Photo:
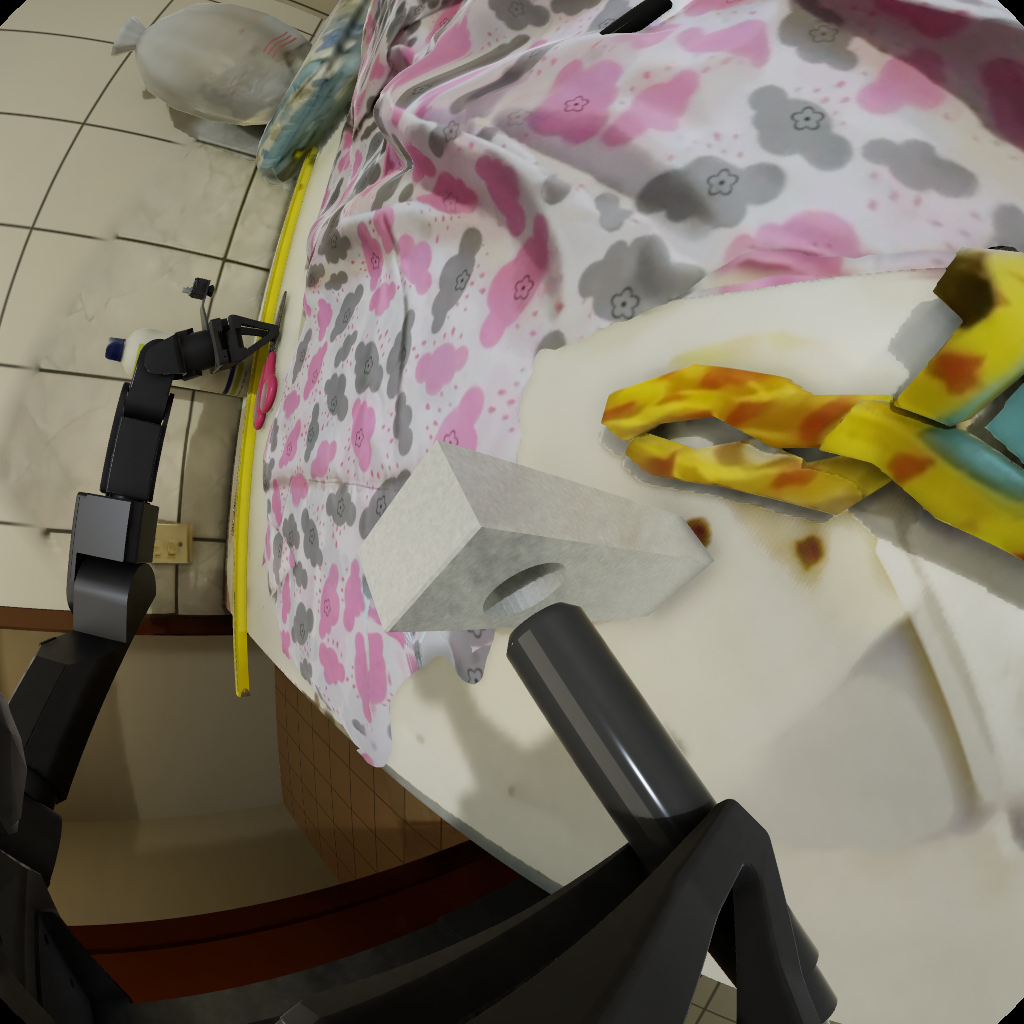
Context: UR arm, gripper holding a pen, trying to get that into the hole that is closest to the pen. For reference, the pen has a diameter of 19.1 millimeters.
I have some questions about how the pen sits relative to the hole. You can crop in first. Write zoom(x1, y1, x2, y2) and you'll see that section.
zoom(370, 420, 790, 840)
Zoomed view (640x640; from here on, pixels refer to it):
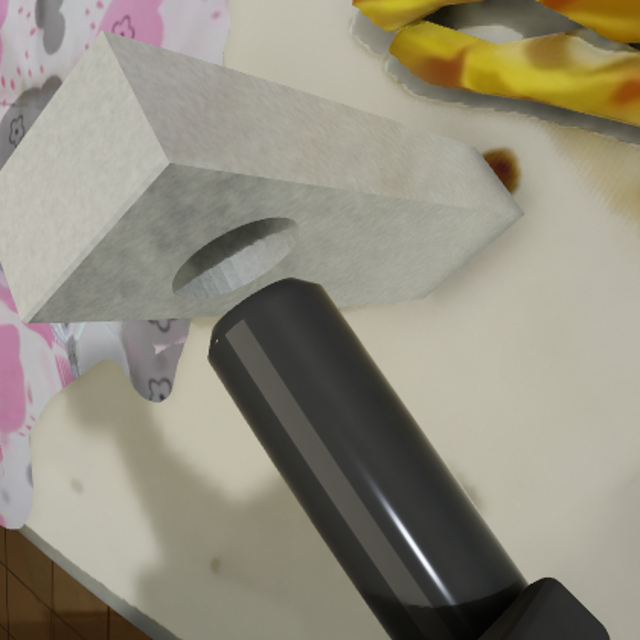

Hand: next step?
Swing the pen's rear end 5° left and 6° to the near side, pivoting on its leading end. Shift the pen 0.9 mm right. Then slide it straight in.
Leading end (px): (254, 306)
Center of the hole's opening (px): (237, 260)
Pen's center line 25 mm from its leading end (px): (353, 454)
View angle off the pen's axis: 77°
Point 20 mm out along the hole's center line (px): (300, 379)
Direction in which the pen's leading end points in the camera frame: [-0.52, -0.74, 0.43]
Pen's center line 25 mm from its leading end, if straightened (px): (338, 462)
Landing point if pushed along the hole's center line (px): (231, 263)
